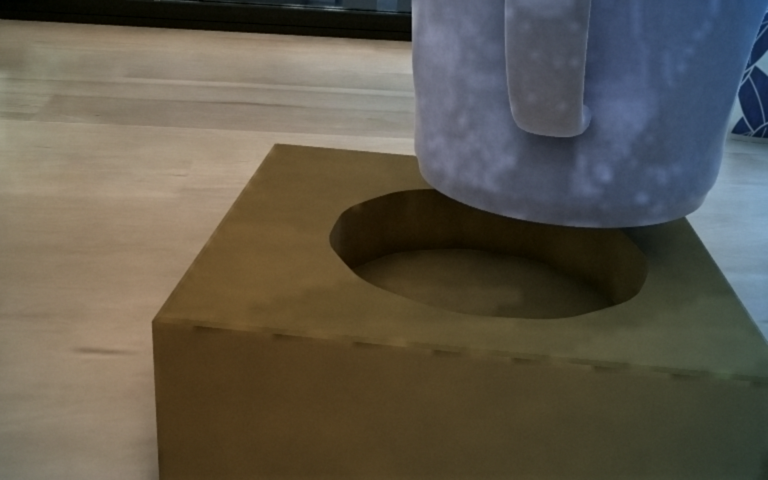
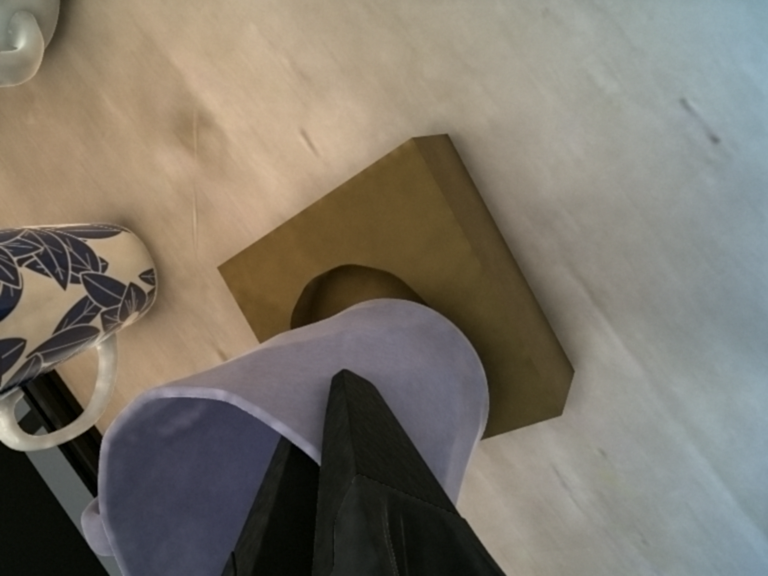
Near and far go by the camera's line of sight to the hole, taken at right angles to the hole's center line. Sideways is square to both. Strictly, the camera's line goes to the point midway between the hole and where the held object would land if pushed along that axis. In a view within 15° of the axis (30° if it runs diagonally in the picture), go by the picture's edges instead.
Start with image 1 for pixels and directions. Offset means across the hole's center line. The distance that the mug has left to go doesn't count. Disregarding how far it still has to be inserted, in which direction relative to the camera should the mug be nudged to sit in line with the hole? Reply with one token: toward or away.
toward
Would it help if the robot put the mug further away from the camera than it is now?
No
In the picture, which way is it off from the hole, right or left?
right
